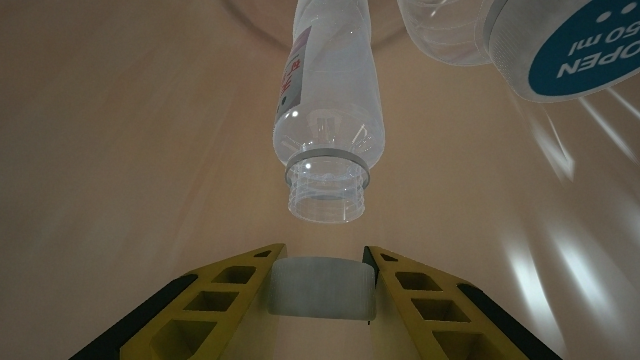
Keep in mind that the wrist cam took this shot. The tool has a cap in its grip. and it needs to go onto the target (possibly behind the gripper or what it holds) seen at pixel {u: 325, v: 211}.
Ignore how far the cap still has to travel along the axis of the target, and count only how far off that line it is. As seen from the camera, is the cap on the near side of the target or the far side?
far
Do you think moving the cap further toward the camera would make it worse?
No
